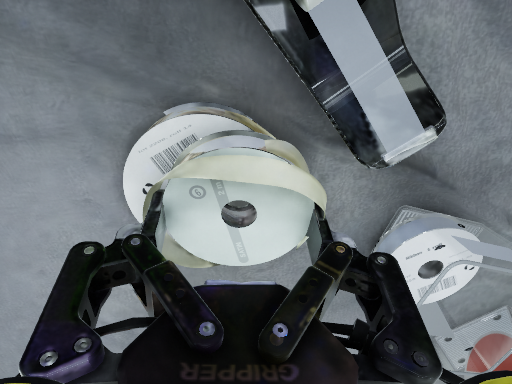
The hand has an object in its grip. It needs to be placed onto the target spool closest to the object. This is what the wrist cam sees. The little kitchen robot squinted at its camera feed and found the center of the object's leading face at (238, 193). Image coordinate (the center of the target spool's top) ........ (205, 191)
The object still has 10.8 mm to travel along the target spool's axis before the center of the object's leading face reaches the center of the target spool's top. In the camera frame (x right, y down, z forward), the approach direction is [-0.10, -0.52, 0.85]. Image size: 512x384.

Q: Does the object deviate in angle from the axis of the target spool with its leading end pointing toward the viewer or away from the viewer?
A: toward
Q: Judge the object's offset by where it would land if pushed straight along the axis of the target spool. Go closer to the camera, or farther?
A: Farther.
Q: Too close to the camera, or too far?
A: Too close.
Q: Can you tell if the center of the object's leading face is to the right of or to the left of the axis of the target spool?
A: right
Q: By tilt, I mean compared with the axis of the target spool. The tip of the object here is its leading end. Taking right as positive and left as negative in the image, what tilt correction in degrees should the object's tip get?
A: -3°
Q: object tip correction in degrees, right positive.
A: -3
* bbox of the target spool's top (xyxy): [123, 114, 282, 251]
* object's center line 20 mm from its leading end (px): (238, 214)
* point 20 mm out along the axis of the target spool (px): (204, 209)
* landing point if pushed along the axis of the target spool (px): (237, 184)
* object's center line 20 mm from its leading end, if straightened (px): (241, 212)
